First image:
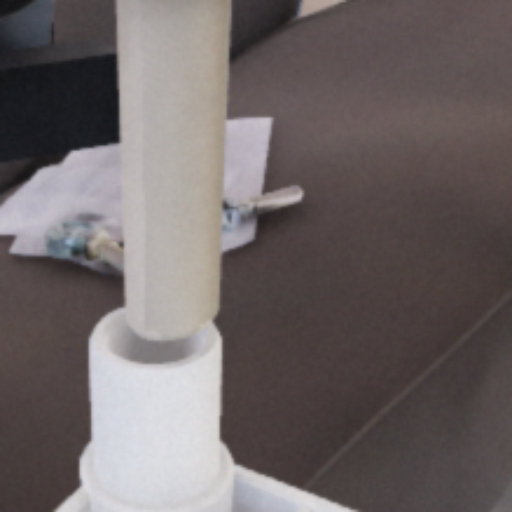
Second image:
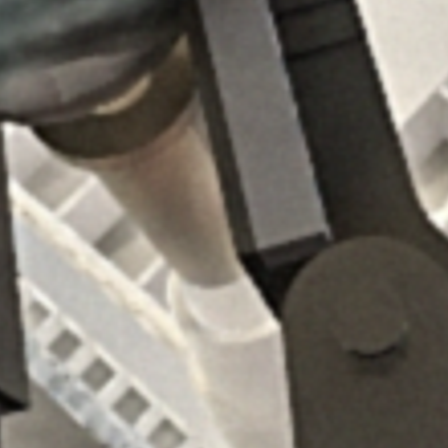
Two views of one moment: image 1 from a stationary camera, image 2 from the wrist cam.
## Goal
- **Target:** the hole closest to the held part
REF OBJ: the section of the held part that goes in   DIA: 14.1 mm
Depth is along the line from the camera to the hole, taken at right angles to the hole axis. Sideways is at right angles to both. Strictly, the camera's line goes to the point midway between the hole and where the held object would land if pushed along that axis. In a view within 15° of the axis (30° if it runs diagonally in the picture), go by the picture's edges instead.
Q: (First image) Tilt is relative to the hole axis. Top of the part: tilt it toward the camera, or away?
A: Toward

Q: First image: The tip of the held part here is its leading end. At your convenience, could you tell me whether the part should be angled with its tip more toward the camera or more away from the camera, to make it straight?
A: Away

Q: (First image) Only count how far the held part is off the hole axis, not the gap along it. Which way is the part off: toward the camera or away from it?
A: Toward the camera, 3 mm.

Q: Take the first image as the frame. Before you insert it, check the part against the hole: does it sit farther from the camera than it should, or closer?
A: Closer

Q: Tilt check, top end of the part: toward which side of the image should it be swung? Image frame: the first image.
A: Right

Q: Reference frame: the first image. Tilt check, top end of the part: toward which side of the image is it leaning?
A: Left

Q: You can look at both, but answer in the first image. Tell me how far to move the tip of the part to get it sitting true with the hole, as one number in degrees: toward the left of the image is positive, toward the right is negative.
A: 2°

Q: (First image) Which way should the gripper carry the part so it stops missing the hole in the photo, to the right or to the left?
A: It should carry it to the left.

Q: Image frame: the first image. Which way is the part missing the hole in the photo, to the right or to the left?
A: It's missing it to the right.

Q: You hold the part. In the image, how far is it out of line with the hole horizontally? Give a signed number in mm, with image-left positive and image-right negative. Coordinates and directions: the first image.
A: -3 mm
